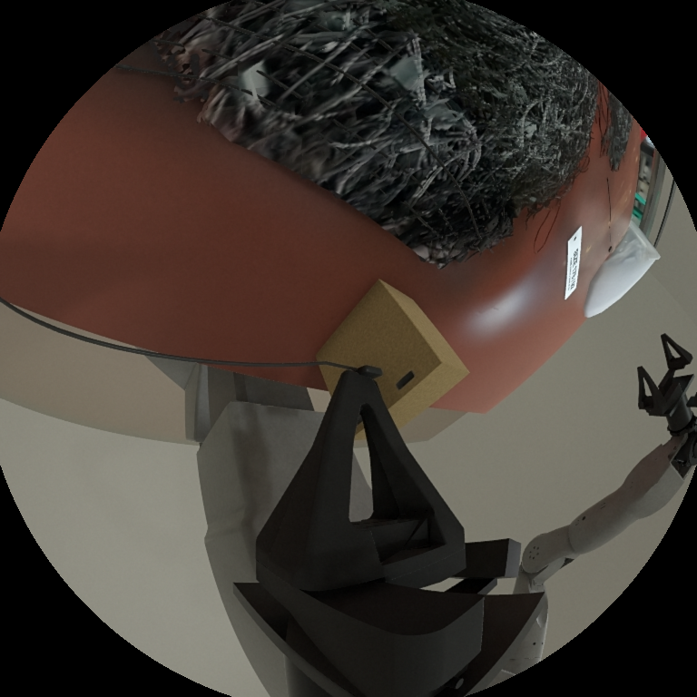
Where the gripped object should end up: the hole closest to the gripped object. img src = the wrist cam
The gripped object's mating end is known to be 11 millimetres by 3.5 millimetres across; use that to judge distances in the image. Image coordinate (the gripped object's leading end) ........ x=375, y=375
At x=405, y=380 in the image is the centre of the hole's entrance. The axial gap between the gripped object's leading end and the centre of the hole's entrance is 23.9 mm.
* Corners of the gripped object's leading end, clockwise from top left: x=366, y=375, x=383, y=368, x=384, y=375, x=366, y=382
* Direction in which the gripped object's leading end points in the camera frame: [0.76, 0.20, 0.62]
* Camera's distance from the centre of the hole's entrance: 13.1 cm
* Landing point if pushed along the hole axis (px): x=404, y=380
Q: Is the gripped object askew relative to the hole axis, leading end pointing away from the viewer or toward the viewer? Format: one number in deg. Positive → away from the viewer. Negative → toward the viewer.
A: -3
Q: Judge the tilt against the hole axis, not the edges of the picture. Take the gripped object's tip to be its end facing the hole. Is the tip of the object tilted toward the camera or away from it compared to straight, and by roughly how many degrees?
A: Toward the camera, 3°
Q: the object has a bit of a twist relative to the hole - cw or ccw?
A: cw
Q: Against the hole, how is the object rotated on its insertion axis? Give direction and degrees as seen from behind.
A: Clockwise 22°
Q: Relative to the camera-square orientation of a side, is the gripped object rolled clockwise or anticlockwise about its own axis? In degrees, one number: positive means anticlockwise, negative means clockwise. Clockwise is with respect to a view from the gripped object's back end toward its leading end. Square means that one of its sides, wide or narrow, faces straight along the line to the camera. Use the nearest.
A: 24
